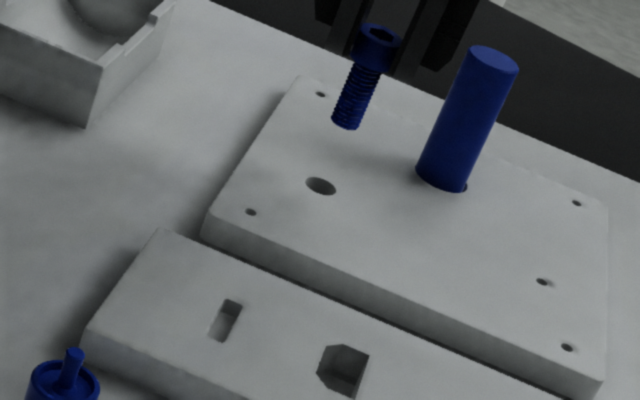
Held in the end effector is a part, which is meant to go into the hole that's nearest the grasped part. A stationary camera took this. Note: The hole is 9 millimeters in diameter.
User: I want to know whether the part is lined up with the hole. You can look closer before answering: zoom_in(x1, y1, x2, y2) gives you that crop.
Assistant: zoom_in(220, 0, 440, 220)
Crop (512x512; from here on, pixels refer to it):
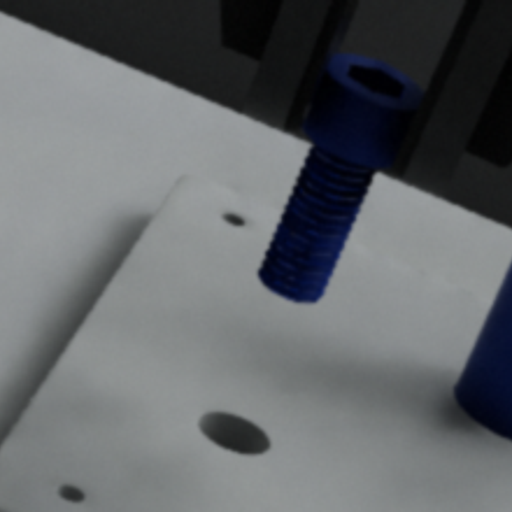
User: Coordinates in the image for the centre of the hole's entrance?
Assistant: (234, 432)
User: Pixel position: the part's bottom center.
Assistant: (289, 286)
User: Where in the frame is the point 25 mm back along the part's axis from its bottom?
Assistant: (366, 105)
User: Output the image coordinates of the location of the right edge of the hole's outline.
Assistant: (269, 446)
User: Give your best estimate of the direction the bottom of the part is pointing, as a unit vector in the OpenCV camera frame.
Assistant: [-0.34, 0.80, 0.49]
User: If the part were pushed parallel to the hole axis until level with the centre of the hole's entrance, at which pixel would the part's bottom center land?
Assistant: (232, 425)
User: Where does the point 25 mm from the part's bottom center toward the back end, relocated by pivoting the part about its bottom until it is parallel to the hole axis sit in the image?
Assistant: (364, 102)
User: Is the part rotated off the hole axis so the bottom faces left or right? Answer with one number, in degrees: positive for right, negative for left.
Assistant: -1
